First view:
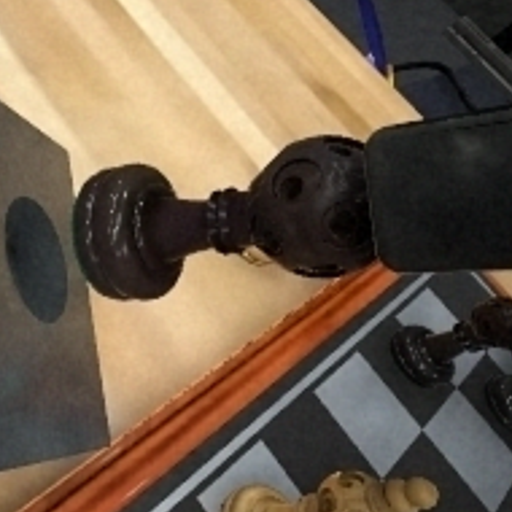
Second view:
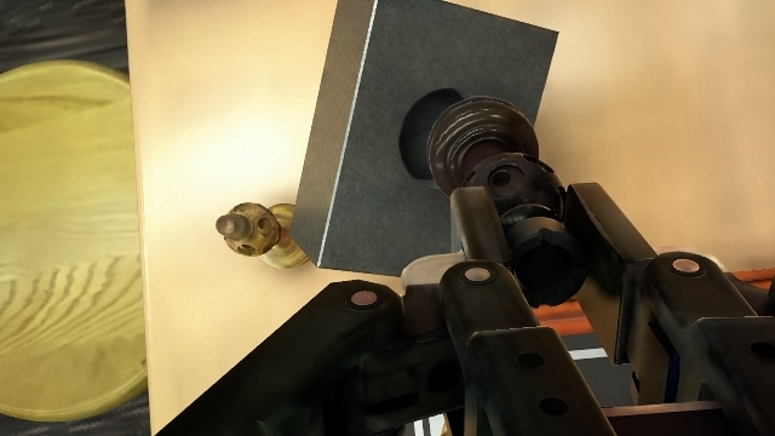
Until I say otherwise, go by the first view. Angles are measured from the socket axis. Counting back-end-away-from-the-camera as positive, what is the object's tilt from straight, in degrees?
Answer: -17 degrees

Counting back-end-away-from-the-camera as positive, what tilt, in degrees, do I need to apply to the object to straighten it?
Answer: 17 degrees

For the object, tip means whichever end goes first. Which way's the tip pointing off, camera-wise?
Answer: Away from the camera.

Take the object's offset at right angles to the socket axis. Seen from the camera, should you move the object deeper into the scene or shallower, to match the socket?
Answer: Shallower

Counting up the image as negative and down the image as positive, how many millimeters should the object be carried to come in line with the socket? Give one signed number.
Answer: +1.2 mm

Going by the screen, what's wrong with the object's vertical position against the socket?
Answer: It's high

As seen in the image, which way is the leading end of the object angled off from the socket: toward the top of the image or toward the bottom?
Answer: top

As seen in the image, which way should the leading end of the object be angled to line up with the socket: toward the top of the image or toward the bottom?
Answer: bottom
